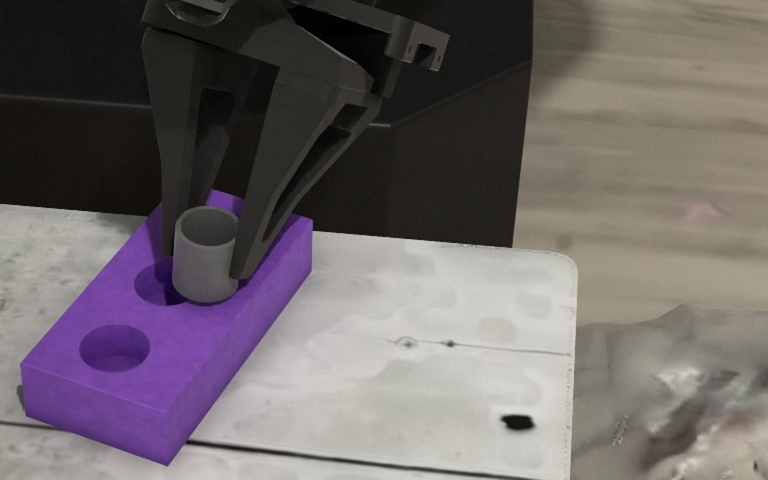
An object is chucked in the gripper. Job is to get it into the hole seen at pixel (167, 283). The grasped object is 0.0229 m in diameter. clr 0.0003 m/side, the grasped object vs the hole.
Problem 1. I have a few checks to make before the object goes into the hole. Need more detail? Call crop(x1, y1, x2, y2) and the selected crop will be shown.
crop(50, 150, 310, 410)
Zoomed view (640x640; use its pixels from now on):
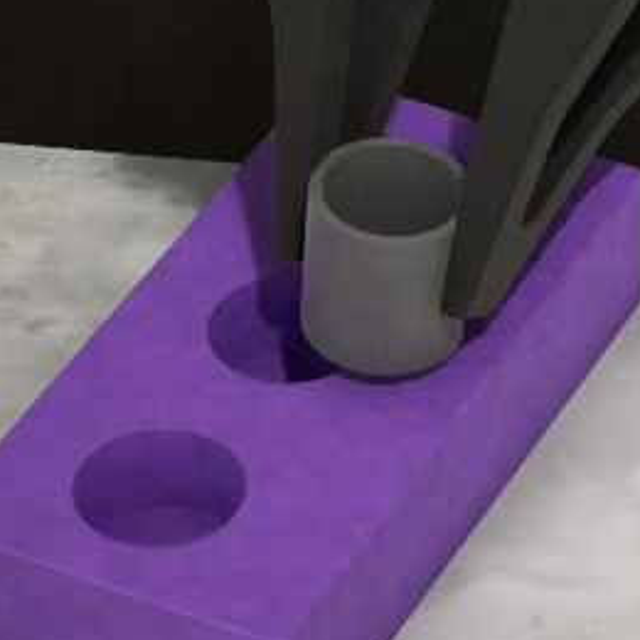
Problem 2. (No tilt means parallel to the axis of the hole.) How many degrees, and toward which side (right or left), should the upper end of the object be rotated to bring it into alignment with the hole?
4.2° to the left
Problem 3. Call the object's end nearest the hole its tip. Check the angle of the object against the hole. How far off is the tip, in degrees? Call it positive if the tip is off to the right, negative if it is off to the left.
-4.2°
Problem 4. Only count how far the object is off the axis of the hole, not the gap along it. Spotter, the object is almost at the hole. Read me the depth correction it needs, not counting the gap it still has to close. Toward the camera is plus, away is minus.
-3 mm
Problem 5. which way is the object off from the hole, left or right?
right
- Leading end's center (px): (382, 320)
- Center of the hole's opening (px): (290, 328)
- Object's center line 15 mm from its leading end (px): (388, 240)
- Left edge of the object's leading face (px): (300, 318)
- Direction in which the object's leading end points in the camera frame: [-0.12, 0.76, 0.64]
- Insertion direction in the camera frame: [-0.04, 0.78, 0.63]
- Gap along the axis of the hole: 3 mm
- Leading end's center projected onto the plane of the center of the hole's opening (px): (382, 337)
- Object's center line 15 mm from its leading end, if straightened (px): (380, 238)
